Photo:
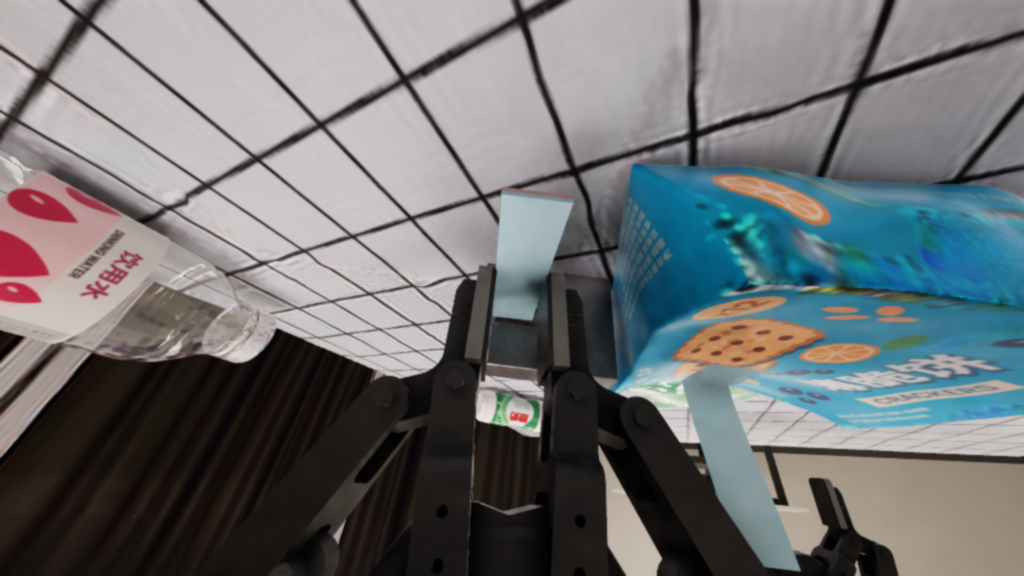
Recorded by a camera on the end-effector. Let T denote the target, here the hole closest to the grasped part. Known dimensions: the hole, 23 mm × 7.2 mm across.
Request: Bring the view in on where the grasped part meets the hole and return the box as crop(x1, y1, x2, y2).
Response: crop(440, 200, 610, 370)
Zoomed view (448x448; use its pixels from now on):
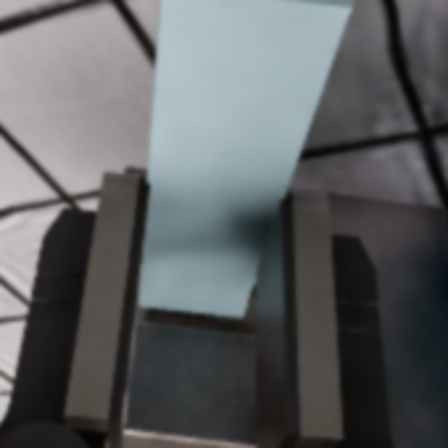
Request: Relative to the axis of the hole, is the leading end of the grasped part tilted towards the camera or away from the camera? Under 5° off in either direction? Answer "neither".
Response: neither
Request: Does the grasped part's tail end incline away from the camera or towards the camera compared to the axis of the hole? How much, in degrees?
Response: 2° towards
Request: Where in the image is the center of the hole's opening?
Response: [208, 311]
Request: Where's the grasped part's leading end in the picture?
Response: [190, 303]
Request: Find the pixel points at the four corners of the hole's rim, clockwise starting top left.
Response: [148, 286], [272, 302], [270, 337], [142, 321]
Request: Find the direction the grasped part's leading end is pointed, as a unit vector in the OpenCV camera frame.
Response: [-0.09, 0.49, 0.87]
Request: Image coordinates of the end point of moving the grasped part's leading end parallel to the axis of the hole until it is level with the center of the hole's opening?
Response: [189, 308]
